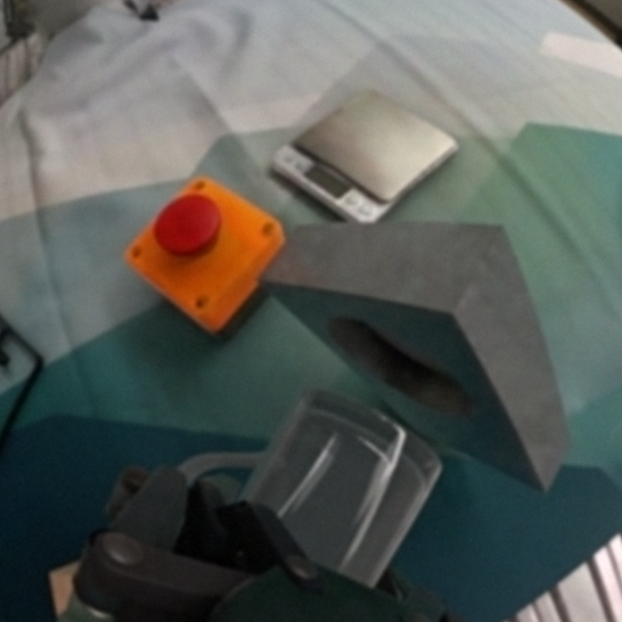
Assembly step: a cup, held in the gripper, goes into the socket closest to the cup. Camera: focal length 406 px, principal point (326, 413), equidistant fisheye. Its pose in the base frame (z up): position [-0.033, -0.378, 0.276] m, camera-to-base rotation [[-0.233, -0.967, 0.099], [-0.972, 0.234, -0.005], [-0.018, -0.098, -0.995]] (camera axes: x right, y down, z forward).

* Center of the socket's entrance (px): (398, 370)
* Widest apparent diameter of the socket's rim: 175 px
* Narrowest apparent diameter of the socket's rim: 46 px
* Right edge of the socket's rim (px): (470, 416)
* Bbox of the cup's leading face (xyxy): [302, 385, 442, 471]
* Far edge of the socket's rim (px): (389, 386)
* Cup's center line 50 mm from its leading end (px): (312, 530)
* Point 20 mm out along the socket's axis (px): (373, 410)
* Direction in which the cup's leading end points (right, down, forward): [0.50, -0.84, 0.21]
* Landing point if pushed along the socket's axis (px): (401, 382)
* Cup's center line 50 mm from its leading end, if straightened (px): (308, 525)

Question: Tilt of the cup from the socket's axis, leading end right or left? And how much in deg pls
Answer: Left, 3°

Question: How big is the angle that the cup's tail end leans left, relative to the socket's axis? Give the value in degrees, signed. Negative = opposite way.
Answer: -3

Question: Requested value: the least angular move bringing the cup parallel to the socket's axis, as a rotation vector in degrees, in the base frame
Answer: [-6, -5, -2]

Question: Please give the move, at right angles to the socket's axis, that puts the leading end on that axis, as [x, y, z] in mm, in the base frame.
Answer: [3.1, 2.9, 15.3]

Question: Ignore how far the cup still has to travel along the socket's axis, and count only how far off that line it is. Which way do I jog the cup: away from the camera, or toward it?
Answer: toward

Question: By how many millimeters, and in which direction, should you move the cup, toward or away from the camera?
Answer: 15.5 mm toward the camera

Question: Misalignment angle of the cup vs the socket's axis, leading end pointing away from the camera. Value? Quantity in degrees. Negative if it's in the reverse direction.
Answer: 8

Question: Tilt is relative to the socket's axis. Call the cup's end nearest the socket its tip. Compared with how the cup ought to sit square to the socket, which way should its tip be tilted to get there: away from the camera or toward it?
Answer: Toward it

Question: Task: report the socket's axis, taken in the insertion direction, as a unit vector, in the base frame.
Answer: [0.69, -0.72, 0.00]

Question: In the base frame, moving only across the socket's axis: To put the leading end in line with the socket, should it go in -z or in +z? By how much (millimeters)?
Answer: +z, 15.3 mm
